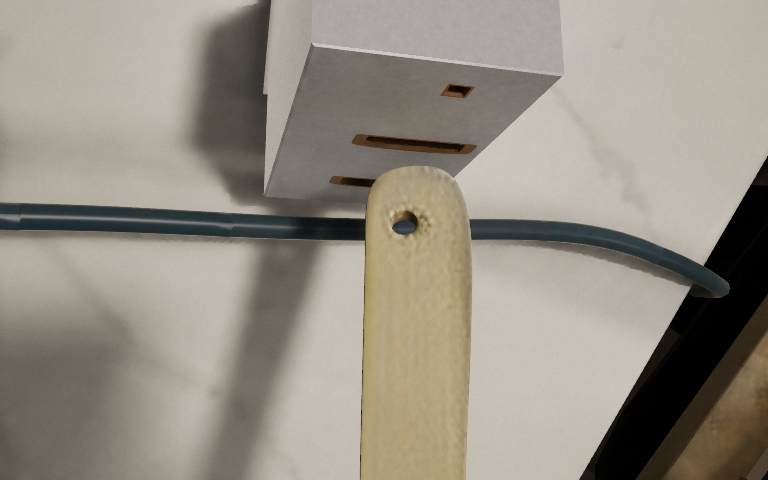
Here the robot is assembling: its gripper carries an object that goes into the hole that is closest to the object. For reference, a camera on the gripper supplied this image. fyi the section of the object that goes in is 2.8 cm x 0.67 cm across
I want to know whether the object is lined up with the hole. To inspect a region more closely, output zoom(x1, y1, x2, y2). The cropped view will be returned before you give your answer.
zoom(180, 50, 610, 480)
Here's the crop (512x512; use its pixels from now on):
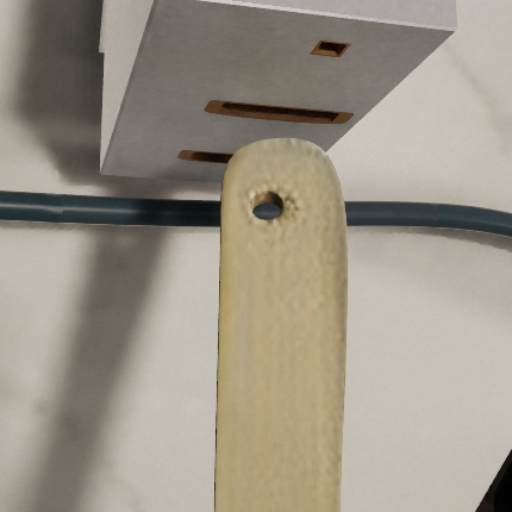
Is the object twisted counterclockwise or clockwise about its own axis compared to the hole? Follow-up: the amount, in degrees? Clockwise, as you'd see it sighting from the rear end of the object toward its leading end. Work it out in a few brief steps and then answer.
Across its leading end, its midline runs from [250, 142] to [312, 142]
Matched to the hole, that would run from [251, 138] to [310, 146]
So it's rolled about 16° counterclockwise
Final answer: 16° counterclockwise
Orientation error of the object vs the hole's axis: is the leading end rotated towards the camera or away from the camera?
Away
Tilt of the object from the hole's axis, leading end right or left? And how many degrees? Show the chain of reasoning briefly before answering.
Leading end at [281, 142]
50 mm back along its center line: [283, 347]
If it were straight, that would be at [284, 357]
The difference has a component of 0.9 px left
At about 4.66 px/mm, that's 0.9 / 4.66 = 0.2 mm
Its rear end leans asin(0.2 / 50) = 0° that way
Final answer: 0°
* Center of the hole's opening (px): [278, 113]
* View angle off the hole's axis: 69°
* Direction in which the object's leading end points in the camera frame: [0.01, -0.90, 0.44]
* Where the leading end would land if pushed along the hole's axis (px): [280, 109]
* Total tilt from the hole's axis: 12°
